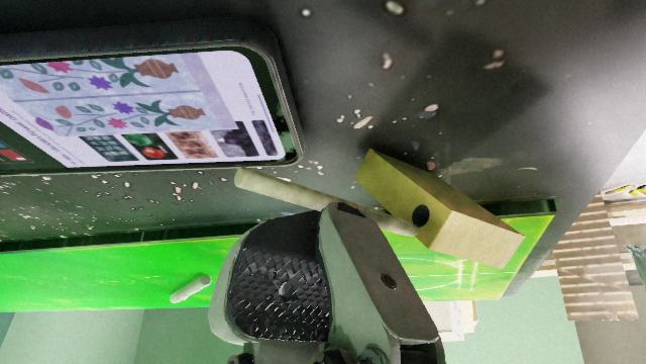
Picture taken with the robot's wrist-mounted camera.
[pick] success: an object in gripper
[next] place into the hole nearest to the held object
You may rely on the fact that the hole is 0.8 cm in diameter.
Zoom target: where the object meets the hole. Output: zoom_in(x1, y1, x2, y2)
zoom_in(350, 190, 460, 300)
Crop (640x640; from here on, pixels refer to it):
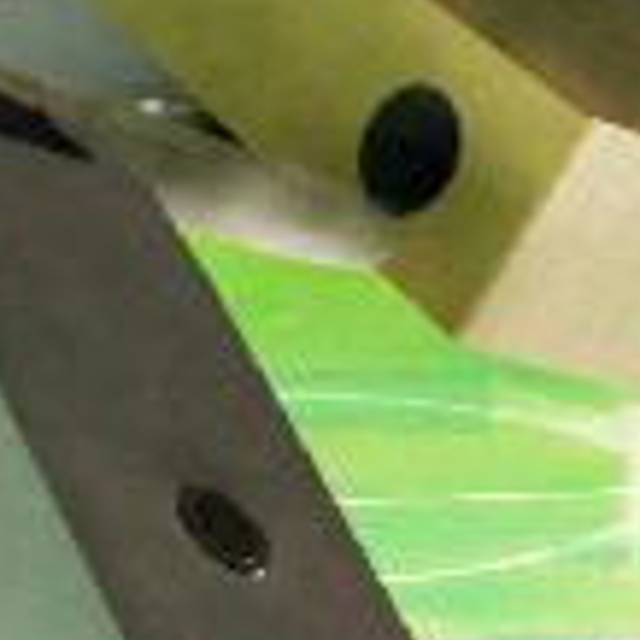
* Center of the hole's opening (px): (409, 149)
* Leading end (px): (386, 240)
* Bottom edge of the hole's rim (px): (391, 210)
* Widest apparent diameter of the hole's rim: 126 px
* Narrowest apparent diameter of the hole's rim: 92 px
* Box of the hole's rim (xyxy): [362, 89, 457, 210]
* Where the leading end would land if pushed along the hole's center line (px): (402, 245)
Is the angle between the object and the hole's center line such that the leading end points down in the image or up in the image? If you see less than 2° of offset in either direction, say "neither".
neither
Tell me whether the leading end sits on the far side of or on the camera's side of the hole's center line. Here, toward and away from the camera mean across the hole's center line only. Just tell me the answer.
Camera's side
